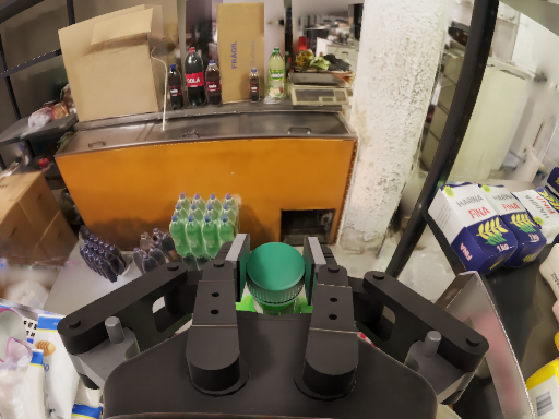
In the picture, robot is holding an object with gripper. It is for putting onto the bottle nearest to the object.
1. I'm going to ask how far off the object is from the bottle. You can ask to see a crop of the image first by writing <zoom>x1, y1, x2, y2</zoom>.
<zoom>210, 220, 320, 330</zoom>
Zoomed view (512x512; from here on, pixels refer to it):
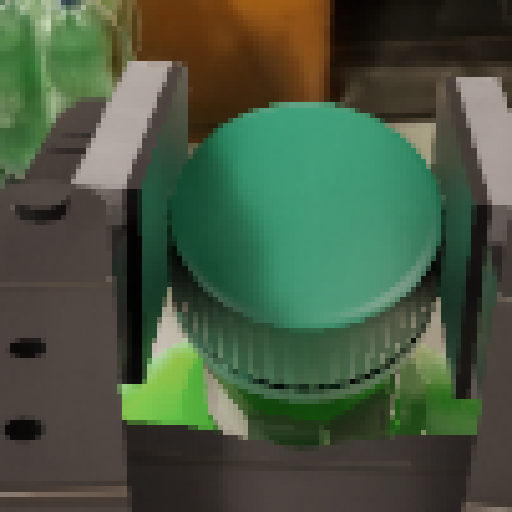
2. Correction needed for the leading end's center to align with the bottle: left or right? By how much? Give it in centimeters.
Right, 0.03 cm
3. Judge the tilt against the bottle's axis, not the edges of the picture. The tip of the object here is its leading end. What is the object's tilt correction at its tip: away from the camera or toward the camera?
The tip needs 4.4° toward the camera.
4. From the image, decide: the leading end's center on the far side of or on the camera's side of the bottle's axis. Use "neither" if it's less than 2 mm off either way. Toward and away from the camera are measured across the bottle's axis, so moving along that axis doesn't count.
neither
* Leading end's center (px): [304, 283]
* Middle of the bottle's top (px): [305, 344]
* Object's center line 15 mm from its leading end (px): [307, 212]
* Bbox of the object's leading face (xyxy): [171, 175, 435, 402]
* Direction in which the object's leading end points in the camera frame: [-0.03, 0.71, 0.70]
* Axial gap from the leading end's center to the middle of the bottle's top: 1.29 cm
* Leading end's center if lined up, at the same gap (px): [306, 285]
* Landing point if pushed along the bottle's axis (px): [303, 341]
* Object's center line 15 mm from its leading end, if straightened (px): [305, 204]
